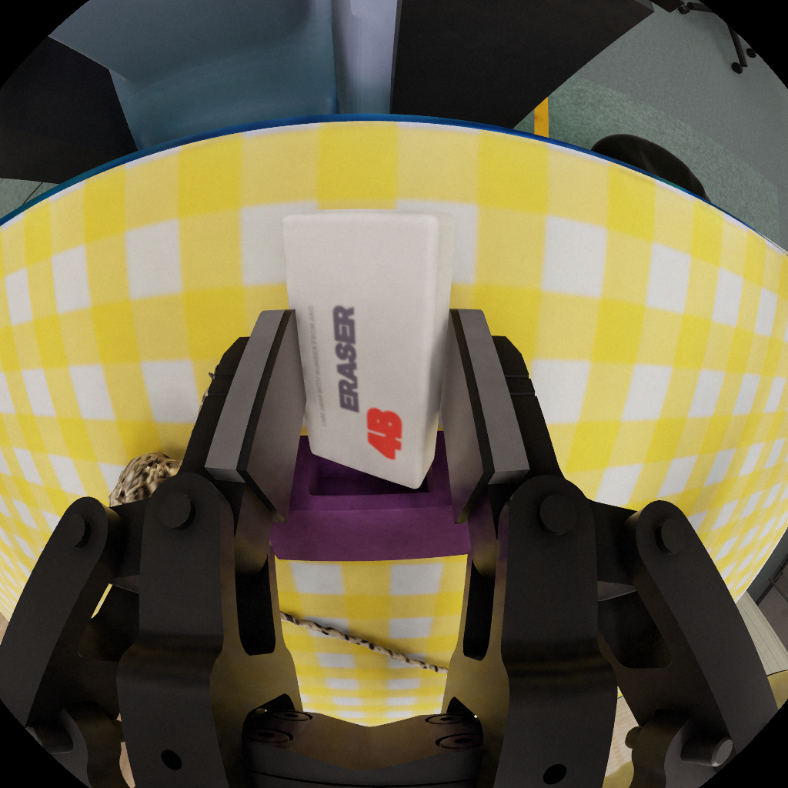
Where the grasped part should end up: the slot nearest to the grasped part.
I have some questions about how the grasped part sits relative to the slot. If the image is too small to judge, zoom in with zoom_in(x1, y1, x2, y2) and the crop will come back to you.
zoom_in(90, 110, 550, 570)
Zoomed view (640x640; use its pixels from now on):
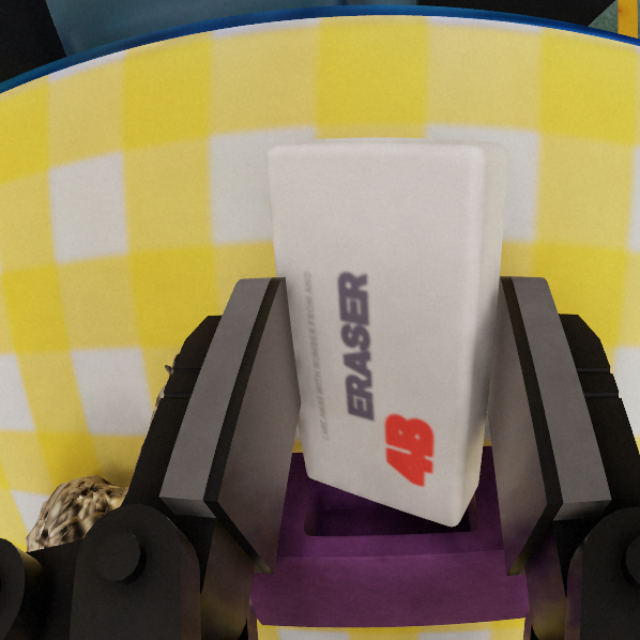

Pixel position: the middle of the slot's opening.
(390, 503)

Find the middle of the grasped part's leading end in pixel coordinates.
(391, 483)

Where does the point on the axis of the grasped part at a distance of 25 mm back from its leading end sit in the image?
(386, 367)

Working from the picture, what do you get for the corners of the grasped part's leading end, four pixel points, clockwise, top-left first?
(338, 442), (479, 485), (456, 532), (304, 479)

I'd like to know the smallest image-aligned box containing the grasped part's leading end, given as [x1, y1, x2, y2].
[304, 442, 479, 532]

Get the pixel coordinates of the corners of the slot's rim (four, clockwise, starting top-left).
(310, 475), (471, 470), (480, 530), (302, 536)

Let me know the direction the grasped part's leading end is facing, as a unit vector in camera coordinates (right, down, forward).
[-0.01, 0.83, 0.55]

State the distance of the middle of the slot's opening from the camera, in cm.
9.1 cm

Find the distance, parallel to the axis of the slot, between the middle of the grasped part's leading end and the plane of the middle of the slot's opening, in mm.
3 mm

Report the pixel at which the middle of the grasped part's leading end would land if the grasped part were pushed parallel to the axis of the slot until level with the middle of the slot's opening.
(391, 493)

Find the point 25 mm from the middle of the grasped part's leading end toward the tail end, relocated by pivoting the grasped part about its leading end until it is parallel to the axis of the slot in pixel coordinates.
(382, 382)

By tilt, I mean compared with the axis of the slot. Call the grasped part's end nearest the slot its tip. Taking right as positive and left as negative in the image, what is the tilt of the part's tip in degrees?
-1.9°

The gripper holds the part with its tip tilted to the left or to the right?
The tip is tilted to the left.

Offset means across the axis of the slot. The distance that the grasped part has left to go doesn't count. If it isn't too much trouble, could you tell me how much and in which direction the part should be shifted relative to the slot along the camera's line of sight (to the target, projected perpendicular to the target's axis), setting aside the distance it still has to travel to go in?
2 mm toward the camera

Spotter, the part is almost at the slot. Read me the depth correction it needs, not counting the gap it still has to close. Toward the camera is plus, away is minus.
+2 mm

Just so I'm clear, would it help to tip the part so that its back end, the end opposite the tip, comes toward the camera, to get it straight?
Yes

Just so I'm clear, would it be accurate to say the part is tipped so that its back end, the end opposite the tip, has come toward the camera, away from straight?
No

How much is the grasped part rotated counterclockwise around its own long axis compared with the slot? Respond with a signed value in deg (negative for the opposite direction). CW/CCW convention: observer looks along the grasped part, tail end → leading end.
-26.5

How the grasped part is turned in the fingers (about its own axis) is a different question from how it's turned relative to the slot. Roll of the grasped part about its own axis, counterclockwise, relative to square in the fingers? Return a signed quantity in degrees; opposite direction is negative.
-24.8

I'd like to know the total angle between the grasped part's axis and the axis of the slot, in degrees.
9.3°
